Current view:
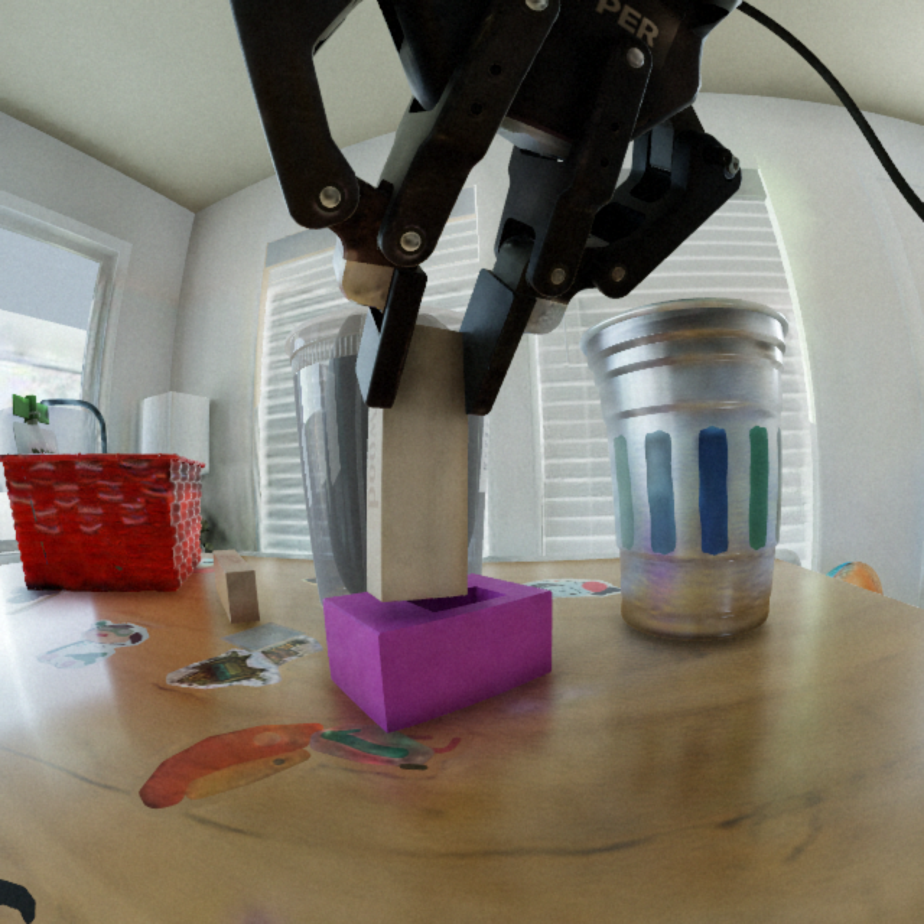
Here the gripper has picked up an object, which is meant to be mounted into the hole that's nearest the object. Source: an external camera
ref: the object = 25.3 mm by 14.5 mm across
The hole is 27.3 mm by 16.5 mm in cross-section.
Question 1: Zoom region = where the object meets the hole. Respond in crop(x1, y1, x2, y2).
crop(110, 240, 640, 770)
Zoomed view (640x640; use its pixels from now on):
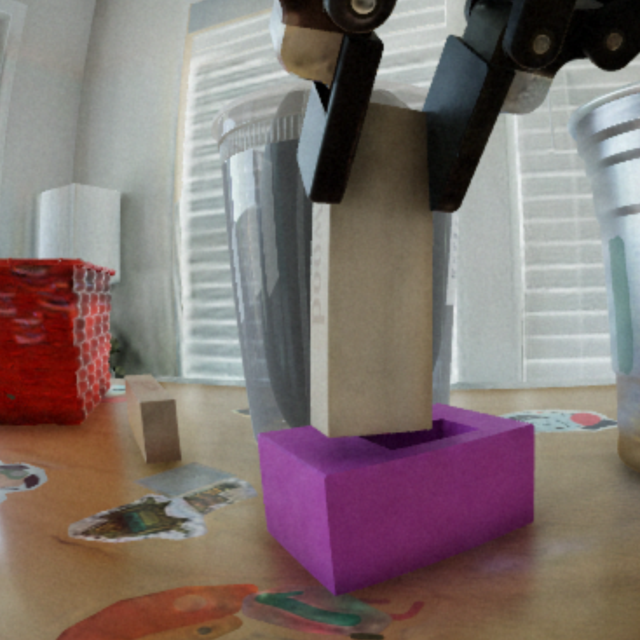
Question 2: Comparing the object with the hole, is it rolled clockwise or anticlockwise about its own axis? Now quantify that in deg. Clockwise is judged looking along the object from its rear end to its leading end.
9° clockwise
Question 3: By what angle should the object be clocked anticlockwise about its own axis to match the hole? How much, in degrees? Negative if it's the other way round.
9
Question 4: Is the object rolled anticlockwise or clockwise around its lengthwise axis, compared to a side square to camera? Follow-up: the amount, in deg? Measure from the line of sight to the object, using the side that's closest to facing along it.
22° anticlockwise
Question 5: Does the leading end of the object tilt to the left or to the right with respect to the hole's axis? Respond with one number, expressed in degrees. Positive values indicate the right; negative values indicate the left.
-2
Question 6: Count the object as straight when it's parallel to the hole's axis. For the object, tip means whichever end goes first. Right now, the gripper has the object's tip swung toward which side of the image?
Left
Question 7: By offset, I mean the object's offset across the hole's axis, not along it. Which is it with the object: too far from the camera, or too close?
Too close to the camera, 11.1 mm.
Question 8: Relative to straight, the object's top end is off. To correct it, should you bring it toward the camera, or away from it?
toward
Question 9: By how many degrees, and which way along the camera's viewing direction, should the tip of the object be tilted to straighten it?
3° away from the camera
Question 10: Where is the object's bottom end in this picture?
(370, 428)
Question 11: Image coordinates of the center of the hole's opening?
(419, 433)
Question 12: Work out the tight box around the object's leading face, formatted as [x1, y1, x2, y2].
[310, 419, 433, 438]
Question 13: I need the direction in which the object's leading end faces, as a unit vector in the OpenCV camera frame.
[0.00, 1.00, -0.09]
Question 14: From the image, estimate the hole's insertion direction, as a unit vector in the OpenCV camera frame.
[0.04, 1.00, -0.04]
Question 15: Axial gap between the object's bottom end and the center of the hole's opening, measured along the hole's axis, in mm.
4.6 mm
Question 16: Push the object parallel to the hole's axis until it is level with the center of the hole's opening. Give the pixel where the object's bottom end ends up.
(371, 447)
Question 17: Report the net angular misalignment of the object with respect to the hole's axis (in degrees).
4
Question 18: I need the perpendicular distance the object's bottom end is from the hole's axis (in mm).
16.2
